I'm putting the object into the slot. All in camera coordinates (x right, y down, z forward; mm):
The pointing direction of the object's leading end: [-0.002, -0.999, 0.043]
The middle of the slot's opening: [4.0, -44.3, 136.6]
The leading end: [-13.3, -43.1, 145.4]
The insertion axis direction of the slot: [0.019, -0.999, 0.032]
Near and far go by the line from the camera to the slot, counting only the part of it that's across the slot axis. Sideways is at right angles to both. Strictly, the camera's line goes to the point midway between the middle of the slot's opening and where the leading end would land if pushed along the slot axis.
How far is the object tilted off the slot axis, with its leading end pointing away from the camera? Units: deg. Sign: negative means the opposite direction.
+0.7

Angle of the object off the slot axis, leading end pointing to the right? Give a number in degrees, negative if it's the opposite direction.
-1.2

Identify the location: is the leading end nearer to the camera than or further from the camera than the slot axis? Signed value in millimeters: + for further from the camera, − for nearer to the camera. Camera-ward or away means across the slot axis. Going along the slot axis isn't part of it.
+9.5

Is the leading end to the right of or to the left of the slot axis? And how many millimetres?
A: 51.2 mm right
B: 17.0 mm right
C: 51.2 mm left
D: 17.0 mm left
D
